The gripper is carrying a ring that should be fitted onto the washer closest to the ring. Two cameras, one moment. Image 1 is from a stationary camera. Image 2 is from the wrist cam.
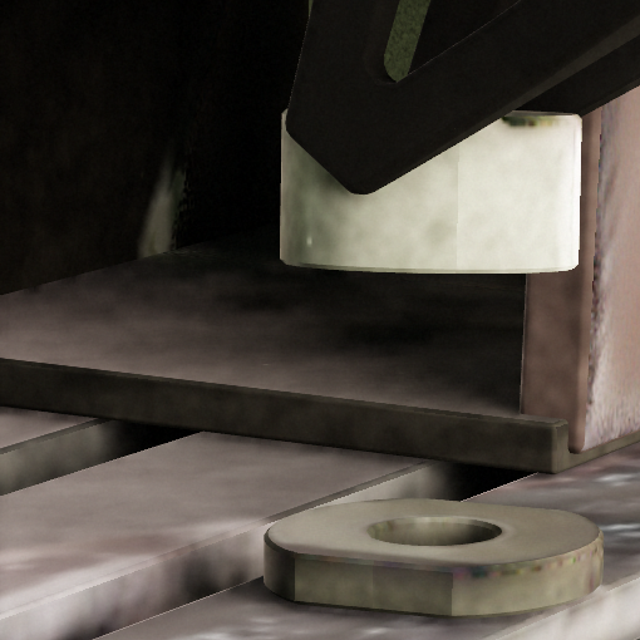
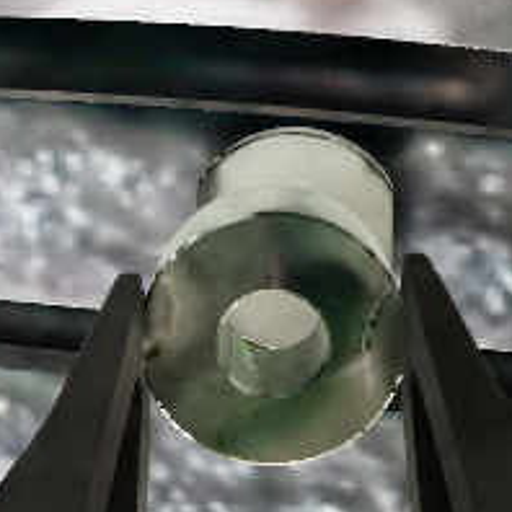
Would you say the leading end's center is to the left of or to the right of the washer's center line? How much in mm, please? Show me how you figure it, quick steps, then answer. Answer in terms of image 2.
Leading end at (273, 303), washer at (294, 245)
Gap along the axis ≈ 36.7 mm
Pushed straight on, it lands at (292, 243)
Its miss has a component of 1.9 px to the left
Scale that way ≈ 4.98 px/mm
Offset = 1.9 / 4.98 = 0.4 mm
Final answer: 0.4 mm left
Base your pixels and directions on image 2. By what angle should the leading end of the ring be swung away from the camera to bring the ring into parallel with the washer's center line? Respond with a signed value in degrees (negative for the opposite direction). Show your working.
If it were straight, the ring would be seen about 20° from end-on
It's seen about 17° from end-on
Its tail end leans 20 - 17 = 3° nearer to the camera, so its leading end points further from the camera
Final answer: -3
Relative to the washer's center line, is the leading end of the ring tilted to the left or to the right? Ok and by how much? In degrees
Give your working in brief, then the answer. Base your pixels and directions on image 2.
Leading end at (273, 303)
20 mm back along its center line: (273, 343)
If it were straight, that would be at (259, 346)
The difference has a component of 12.4 px to the right
At about 6.73 px/mm, that's 12.4 / 6.73 = 1.8 mm
Its tail end leans asin(1.8 / 20) = 5° that way, so its leading end points to the left
Final answer: 5 degrees left
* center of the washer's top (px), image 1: (433, 531)
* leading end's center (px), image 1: (429, 265)
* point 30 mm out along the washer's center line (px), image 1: (433, 313)
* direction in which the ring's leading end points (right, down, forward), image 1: [-0.02, 1.00, 0.09]
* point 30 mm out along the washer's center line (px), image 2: (279, 292)
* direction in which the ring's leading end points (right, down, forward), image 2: [0.02, -0.33, 0.94]
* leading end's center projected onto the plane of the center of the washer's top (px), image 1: (430, 531)
